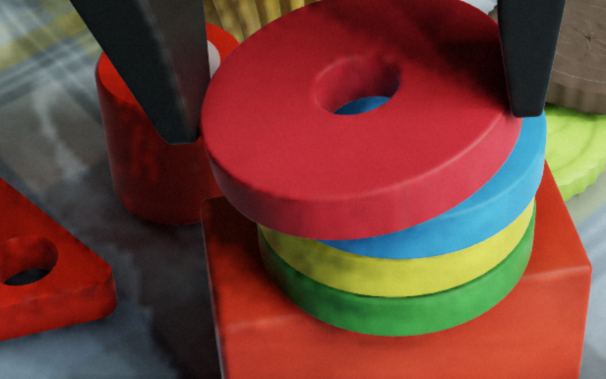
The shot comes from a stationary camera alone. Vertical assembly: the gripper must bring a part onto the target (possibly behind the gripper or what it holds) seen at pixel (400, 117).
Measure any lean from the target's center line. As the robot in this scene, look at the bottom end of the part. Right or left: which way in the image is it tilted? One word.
right
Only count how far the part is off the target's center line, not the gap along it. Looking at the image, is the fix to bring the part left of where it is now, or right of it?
The fix is to bring it right.
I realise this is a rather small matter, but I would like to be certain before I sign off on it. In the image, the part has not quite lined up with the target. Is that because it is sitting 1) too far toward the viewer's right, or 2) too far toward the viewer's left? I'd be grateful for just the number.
2
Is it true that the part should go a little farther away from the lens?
Yes
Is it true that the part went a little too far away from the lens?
No
